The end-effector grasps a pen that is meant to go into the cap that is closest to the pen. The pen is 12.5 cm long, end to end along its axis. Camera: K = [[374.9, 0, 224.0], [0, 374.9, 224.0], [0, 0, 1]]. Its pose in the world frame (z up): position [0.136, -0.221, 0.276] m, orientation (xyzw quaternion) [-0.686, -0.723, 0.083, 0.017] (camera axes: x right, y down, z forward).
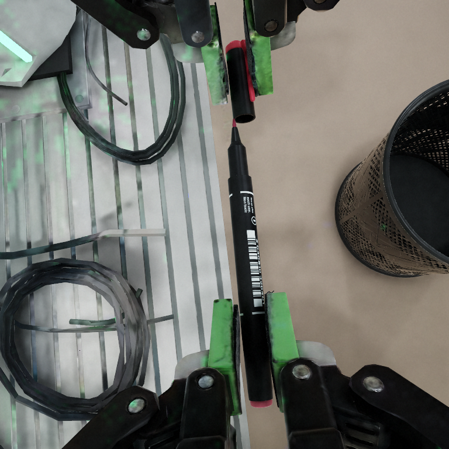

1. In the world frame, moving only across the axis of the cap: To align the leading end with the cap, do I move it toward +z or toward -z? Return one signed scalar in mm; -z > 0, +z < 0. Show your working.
Move to the right ≈ 5.1 mm, along [-0.17, 0.99, 0.00]
Move further from the camera ≈ 2.5 mm, along [-0.01, 0.00, -1.00]
z: 5.1 × 0.0 + 2.5 × -1.0 = -2.5 mm
Answer: +2.5

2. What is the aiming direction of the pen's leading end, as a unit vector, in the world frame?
[-0.98, -0.15, -0.12]

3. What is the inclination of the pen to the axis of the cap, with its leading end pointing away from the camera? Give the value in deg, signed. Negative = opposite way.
+8

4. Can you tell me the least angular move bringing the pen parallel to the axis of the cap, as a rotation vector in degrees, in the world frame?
[-1, 8, 1]

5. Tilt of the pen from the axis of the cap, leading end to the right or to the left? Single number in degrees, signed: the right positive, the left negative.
+1

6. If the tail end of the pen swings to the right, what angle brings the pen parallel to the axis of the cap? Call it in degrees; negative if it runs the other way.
+1

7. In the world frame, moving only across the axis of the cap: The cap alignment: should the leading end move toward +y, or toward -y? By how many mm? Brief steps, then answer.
Move to the right ≈ 5.1 mm, along [-0.17, 0.99, 0.00]
Move further from the camera ≈ 2.5 mm, along [-0.01, 0.00, -1.00]
y: 5.1 × 0.99 + 2.5 × 0.0 = 5.0 mm
Answer: 5.0 mm +y

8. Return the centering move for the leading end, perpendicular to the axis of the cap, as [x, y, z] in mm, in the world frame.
[-0.9, 5.0, -2.5]

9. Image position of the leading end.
(233, 118)

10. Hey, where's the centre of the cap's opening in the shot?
(244, 118)

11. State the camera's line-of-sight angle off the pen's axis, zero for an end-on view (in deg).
59

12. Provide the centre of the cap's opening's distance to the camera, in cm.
18.7 cm

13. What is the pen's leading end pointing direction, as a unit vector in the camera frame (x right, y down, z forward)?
[-0.08, -0.96, 0.27]

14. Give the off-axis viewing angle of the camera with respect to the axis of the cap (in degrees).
66

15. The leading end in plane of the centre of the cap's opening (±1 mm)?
Yes

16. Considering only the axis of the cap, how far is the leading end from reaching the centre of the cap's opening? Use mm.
0.3 mm

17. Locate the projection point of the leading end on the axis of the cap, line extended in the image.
(244, 119)

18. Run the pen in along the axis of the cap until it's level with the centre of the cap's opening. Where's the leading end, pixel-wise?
(233, 118)
